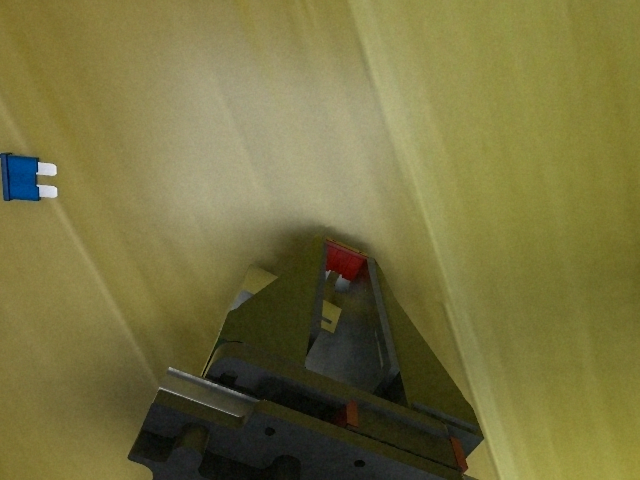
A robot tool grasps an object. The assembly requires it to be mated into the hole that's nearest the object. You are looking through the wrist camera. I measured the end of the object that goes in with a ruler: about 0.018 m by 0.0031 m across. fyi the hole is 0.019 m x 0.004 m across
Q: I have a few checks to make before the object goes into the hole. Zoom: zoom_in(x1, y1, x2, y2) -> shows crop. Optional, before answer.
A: zoom_in(260, 210, 390, 340)
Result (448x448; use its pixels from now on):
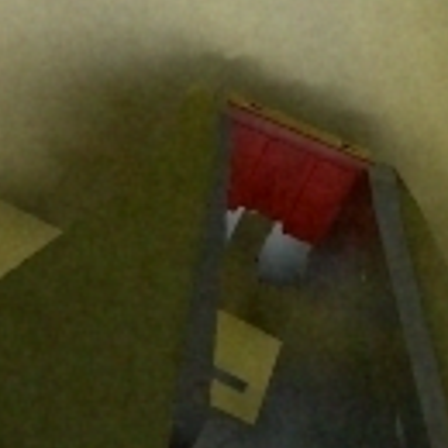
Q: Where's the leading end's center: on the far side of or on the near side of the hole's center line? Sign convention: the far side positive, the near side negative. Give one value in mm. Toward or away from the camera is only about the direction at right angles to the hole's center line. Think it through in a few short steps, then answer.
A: Leading end at x=233, y=269, hole at x=182, y=356
Gap along the axis ≈ 12.2 mm
Pushed straight in, it lands at x=184, y=351
Its miss has a component of 5.0 px to the far side
Scale that way ≈ 2.96 px/mm
Offset = 5.0 / 2.96 = 1.7 mm
Answer: 1.7
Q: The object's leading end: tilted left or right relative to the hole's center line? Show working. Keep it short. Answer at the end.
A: Leading end at x=233, y=269
10 mm back along its center line: x=268, y=197
If it were straight, that would be at x=275, y=200
The difference has a component of 7.5 px left
At about 8.43 px/mm, that's 7.5 / 8.43 = 0.9 mm
Its rear end leans asin(0.9 / 10) = 5° that way, so its leading end points right
Answer: Right
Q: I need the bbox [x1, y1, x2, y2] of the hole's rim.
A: [113, 315, 251, 397]
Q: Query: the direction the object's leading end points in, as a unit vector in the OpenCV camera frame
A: [-0.41, 0.89, 0.22]
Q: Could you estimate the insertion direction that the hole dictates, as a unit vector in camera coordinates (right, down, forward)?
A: [-0.49, 0.85, 0.21]
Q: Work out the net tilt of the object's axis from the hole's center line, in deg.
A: 5
